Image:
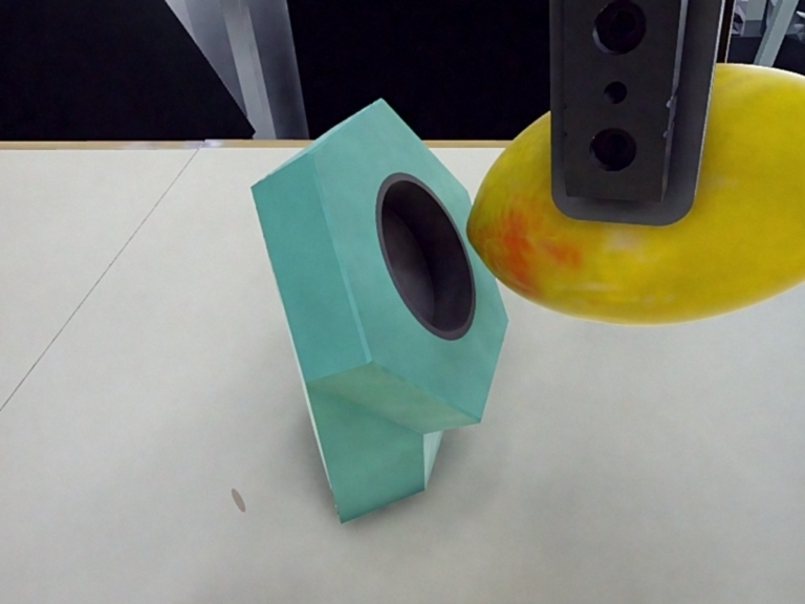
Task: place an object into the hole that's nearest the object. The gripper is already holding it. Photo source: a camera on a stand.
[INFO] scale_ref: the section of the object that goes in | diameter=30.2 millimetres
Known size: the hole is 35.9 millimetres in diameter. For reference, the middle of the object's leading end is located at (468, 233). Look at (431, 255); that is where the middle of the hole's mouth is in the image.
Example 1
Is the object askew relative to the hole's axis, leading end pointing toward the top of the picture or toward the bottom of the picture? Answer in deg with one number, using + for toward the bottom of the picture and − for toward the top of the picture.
-12
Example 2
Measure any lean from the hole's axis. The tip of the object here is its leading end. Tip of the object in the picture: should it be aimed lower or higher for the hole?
lower
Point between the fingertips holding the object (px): (644, 136)
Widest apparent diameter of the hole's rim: 160 px
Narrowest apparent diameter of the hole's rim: 73 px
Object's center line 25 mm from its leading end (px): (569, 216)
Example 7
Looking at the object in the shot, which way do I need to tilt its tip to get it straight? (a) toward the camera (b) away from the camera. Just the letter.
a
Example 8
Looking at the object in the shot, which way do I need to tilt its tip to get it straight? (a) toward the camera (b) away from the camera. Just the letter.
a
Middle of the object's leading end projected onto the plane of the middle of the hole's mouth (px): (456, 238)
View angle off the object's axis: 63°
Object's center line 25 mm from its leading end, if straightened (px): (565, 193)
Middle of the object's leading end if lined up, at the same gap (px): (443, 250)
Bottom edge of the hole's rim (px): (461, 329)
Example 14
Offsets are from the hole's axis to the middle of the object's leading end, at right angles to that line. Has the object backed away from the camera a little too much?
Yes
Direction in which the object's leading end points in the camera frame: [-0.82, 0.08, 0.57]
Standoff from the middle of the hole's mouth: 3.3 mm
